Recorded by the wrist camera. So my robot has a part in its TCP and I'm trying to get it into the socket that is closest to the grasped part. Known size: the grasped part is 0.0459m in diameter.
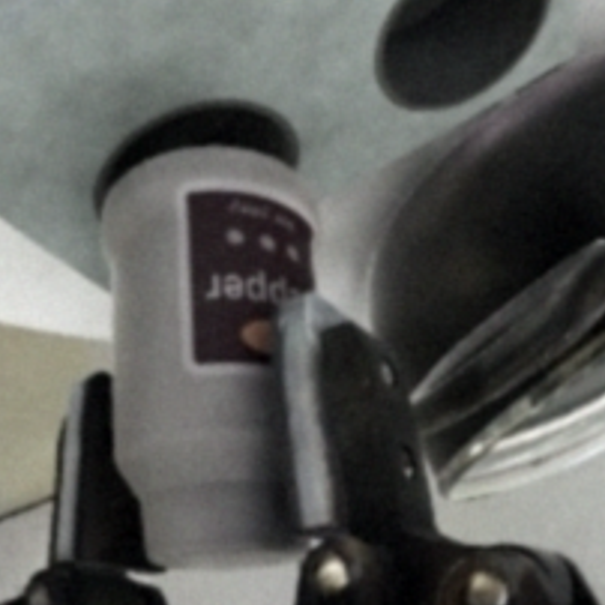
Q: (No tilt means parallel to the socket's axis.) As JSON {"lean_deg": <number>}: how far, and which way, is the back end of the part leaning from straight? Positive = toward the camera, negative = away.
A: {"lean_deg": 4}

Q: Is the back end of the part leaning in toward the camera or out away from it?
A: toward

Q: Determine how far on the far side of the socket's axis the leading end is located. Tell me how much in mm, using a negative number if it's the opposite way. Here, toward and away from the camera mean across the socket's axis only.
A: -8

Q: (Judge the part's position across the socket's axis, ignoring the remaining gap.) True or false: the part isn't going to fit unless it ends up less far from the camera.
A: False

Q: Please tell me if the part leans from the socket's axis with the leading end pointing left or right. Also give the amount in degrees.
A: Right, 15°

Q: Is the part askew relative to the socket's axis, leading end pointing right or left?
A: Right
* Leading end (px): (210, 218)
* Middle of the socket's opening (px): (199, 182)
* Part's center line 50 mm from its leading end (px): (218, 448)
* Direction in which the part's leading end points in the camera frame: [-0.04, -0.75, 0.66]
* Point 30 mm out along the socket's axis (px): (241, 287)

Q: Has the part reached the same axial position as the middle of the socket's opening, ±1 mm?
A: No
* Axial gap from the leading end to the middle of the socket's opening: 16 mm
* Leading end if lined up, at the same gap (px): (220, 235)
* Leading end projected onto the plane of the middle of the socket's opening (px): (189, 164)
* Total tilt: 16°
